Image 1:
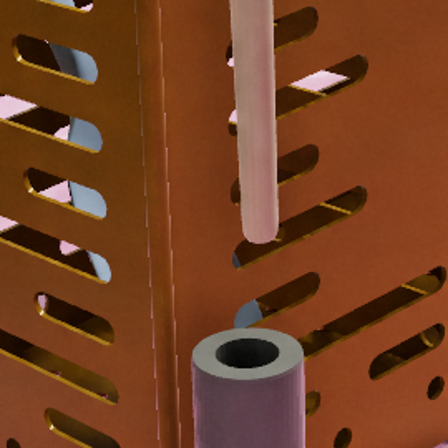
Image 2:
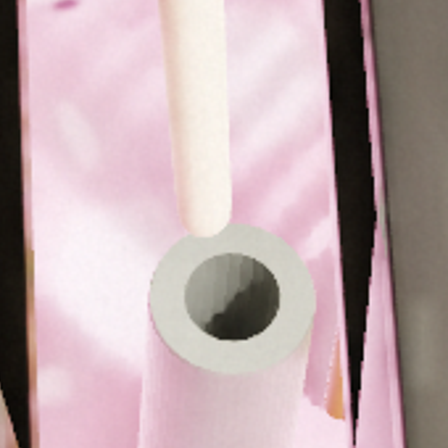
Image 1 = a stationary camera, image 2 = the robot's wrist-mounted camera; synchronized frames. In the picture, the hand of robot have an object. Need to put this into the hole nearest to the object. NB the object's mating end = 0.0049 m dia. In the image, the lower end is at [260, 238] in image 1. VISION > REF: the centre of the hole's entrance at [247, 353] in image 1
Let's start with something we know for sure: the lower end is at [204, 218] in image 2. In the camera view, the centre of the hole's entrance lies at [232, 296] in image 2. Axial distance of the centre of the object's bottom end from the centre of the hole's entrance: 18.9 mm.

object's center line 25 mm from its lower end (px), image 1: [253, 61]
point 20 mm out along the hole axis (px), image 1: [243, 219]
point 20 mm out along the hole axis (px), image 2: [244, 186]
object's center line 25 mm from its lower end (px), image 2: [194, 61]
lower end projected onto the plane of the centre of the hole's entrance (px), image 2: [195, 322]
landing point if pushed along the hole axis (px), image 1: [263, 365]
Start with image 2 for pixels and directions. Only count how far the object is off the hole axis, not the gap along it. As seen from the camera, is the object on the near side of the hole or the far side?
near
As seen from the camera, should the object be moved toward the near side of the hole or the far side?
far
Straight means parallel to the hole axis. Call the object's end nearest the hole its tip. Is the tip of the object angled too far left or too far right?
Too far right
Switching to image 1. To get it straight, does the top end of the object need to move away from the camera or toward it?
Away
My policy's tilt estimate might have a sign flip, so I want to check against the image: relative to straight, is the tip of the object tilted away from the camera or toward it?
The tip is tilted away from the camera.
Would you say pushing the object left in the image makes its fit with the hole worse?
No
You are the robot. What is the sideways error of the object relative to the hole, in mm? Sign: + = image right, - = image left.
+2.2 mm
